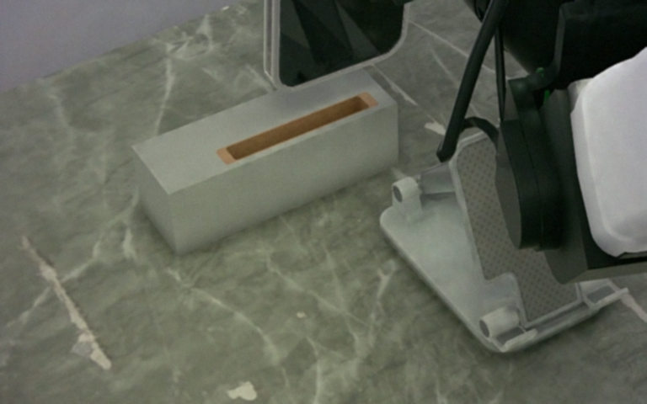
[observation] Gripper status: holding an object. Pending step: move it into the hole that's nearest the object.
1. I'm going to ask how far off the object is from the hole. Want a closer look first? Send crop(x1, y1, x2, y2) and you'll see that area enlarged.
crop(170, 0, 540, 370)
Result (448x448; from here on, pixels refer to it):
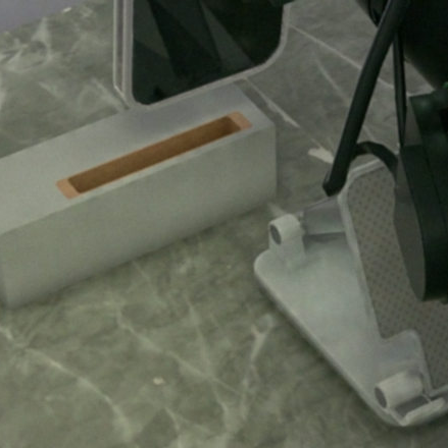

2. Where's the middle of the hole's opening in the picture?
[155, 154]

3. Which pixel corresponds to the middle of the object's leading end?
[199, 85]

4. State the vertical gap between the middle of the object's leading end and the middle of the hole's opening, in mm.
28.5

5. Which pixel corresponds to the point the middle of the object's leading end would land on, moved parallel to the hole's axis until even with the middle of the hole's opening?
[202, 139]

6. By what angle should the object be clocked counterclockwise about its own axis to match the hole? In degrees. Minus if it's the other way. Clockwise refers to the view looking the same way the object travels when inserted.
-0.2

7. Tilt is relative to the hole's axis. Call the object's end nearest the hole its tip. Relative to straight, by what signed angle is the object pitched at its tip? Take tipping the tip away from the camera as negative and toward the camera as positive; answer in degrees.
-4.3°

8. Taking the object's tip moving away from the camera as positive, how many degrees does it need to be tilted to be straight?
-4.3°

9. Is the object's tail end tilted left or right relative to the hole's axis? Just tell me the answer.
Right

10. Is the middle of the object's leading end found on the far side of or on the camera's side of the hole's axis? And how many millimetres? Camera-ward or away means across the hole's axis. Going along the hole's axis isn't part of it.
7.5 mm to the far side

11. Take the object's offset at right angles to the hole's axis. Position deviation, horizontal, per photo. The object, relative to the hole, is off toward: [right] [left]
Right

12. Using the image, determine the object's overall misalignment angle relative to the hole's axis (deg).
6.1
